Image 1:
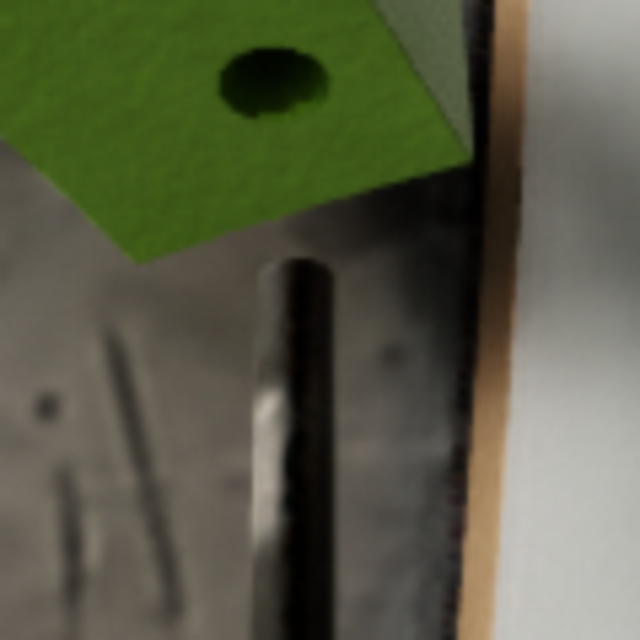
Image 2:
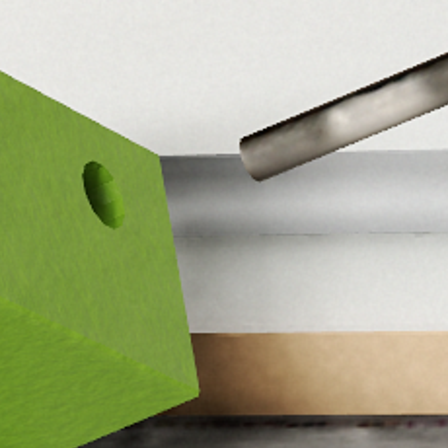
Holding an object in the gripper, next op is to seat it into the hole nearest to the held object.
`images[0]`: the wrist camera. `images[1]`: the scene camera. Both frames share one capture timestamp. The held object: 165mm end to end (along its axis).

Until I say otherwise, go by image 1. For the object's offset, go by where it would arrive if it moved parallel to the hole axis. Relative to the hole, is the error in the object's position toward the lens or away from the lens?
Away from the lens
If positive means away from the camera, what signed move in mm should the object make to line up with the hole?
-6.2 mm
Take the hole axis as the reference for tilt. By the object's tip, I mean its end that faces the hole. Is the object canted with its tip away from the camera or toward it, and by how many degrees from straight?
Tip toward the camera, 2°
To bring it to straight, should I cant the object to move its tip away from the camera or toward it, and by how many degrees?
Tip away from the camera, 2°
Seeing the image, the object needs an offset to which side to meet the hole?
The left
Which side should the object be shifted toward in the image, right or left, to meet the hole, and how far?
Left, 2.5 mm
